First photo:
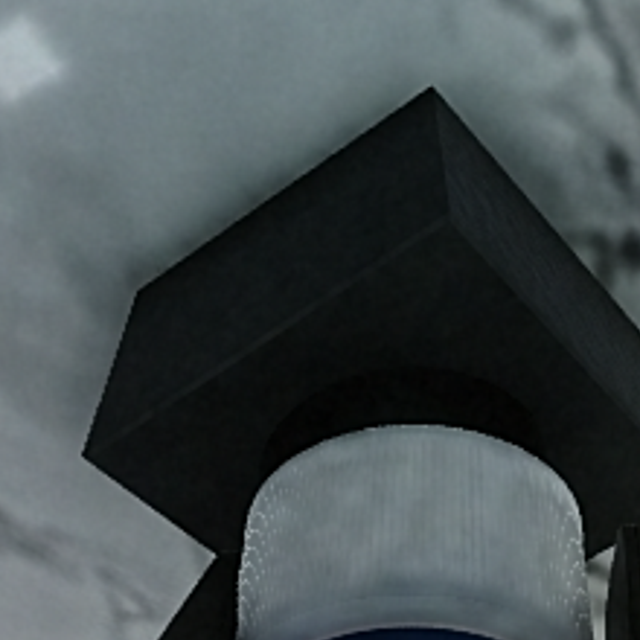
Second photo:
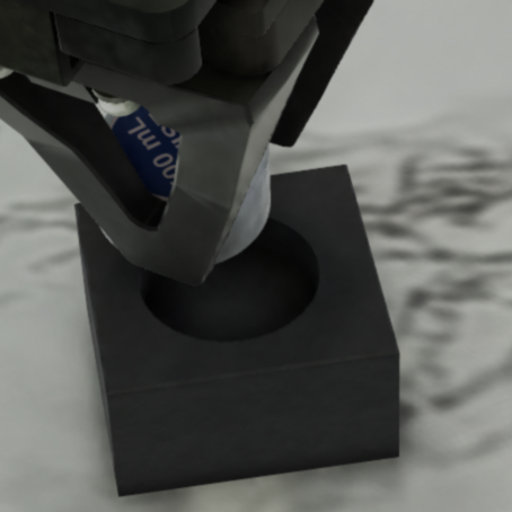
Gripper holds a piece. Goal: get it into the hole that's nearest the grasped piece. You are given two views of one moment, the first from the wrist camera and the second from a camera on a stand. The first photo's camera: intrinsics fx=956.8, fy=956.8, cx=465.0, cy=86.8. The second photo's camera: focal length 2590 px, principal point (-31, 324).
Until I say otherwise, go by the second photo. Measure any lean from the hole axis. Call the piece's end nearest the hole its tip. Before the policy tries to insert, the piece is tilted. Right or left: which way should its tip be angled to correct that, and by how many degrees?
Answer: Right, 2 degrees
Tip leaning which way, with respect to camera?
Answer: Away from the camera.
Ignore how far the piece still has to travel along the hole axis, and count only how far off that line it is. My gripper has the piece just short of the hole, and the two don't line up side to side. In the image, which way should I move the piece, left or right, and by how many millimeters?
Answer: Right, 7 mm
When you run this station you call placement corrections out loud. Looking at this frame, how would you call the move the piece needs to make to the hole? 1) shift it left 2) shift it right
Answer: 2
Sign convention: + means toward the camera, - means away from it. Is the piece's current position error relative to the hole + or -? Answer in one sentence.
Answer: The error is -.
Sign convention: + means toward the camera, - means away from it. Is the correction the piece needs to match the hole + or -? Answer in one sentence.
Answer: The correction is +.
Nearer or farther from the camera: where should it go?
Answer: nearer
